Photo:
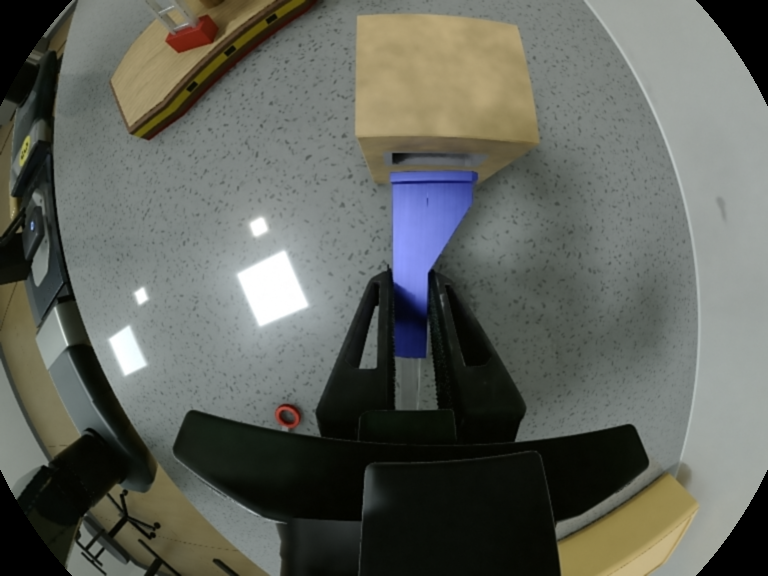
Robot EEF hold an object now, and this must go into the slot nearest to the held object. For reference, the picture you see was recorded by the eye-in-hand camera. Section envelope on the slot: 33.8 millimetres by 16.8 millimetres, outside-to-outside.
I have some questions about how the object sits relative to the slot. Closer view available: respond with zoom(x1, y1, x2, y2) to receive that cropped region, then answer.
zoom(210, 90, 660, 540)
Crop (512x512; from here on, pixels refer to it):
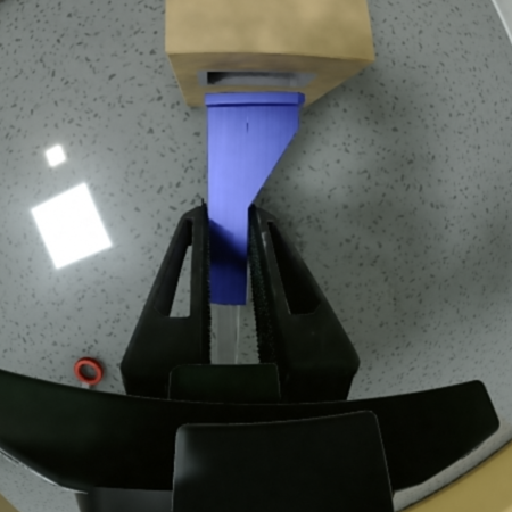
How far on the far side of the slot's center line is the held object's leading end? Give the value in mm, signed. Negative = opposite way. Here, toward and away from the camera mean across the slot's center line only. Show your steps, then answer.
Leading end at [255, 96], slot at [255, 78]
Gap along the axis ≈ 6.7 mm
Pushed straight in, it lands at [254, 78]
Its miss has a component of 0.1 px nearer to the camera
Scale that way ≈ 0.77 px/mm
Offset = 0.1 / 0.77 = 0.1 mm
Answer: -0.1
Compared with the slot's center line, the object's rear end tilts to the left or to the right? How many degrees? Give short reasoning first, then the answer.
Leading end at [255, 96]
50 mm back along its center line: [255, 239]
If it were straight, that would be at [257, 239]
The difference has a component of 1.2 px to the left
At about 2.82 px/mm, that's 1.2 / 2.82 = 0.4 mm
Its rear end leans asin(0.4 / 50) = 0° that way
Answer: 0°
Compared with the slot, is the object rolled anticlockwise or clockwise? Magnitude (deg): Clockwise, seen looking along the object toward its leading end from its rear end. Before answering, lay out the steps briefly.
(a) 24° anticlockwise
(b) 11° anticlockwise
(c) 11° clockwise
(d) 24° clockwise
Across its leading end, its midline runs from [208, 98] to [303, 96]
Matched to the slot, that would run from [208, 96] to [301, 98]
So it's rolled about 11° anticlockwise
Answer: b
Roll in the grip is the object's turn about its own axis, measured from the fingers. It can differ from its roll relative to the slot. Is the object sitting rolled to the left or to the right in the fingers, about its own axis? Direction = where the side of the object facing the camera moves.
Left
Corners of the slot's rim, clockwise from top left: [206, 71], [308, 74], [296, 86], [207, 84]
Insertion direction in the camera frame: [-0.02, -0.99, -0.16]
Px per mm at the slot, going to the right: 2.9
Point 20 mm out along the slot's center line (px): [257, 134]
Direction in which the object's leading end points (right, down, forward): [-0.01, -0.99, -0.16]
